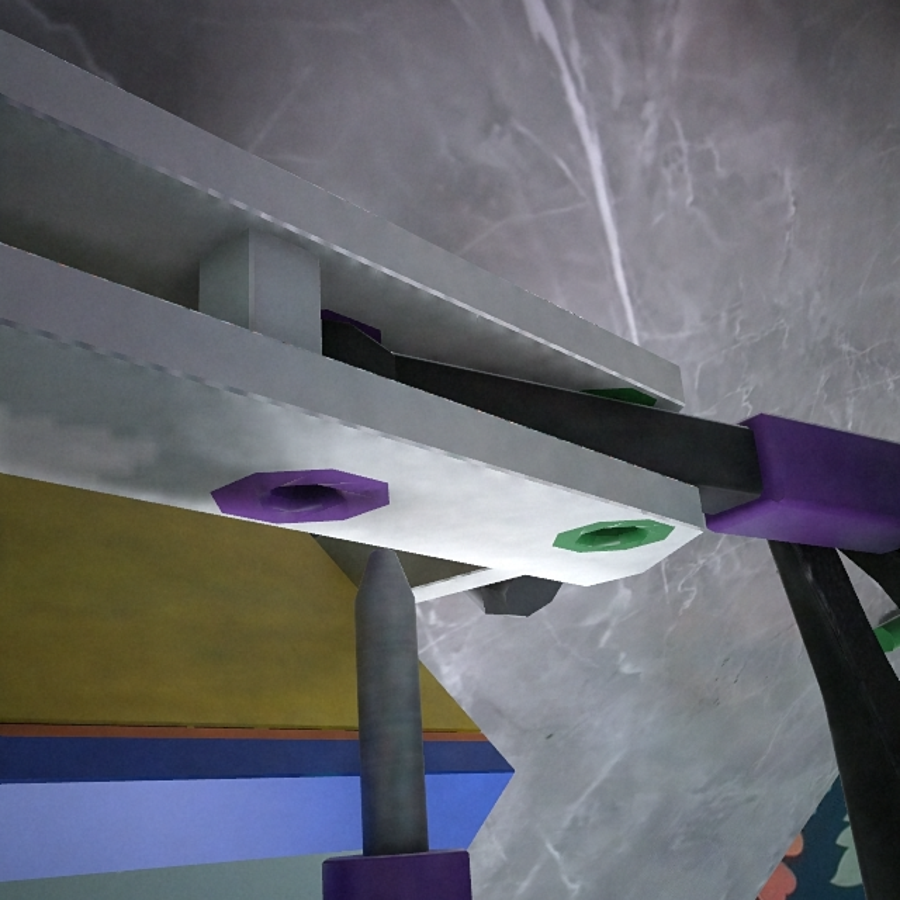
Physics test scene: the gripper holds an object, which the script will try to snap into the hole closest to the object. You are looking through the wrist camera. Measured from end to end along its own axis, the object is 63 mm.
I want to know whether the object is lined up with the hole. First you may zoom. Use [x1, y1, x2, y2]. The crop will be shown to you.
[30, 280, 570, 820]
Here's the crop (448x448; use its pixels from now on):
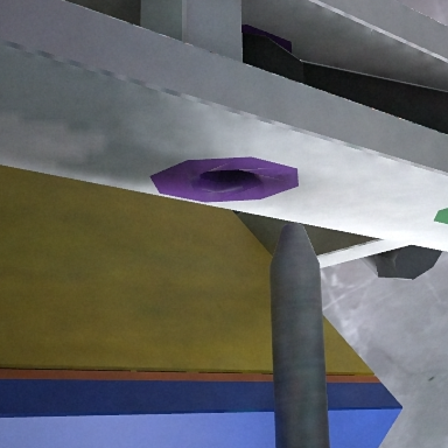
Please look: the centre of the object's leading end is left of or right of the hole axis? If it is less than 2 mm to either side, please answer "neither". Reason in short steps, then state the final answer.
Leading end at x=292, y=224, hole at x=226, y=181
Gap along the axis ≈ 5.2 mm
Pushed straight in, it lands at x=290, y=183
Its miss has a component of 64.0 px right
Scale that way ≈ 8.34 px/mm
Offset = 64.0 / 8.34 = 7.7 mm
Answer: Right
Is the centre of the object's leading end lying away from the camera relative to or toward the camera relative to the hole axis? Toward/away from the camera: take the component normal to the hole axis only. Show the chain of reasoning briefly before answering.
Leading end at x=292, y=224, hole at x=226, y=181
Gap along the axis ≈ 5.2 mm
Pushed straight in, it lands at x=290, y=183
Its miss has a component of 4.5 px away from the camera
Scale that way ≈ 2.48 px/mm
Offset = 4.5 / 2.48 = 1.8 mm
Answer: Away
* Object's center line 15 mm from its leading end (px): x=298, y=352
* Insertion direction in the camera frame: [-0.07, -0.94, 0.34]
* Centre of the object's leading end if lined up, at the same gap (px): x=227, y=223
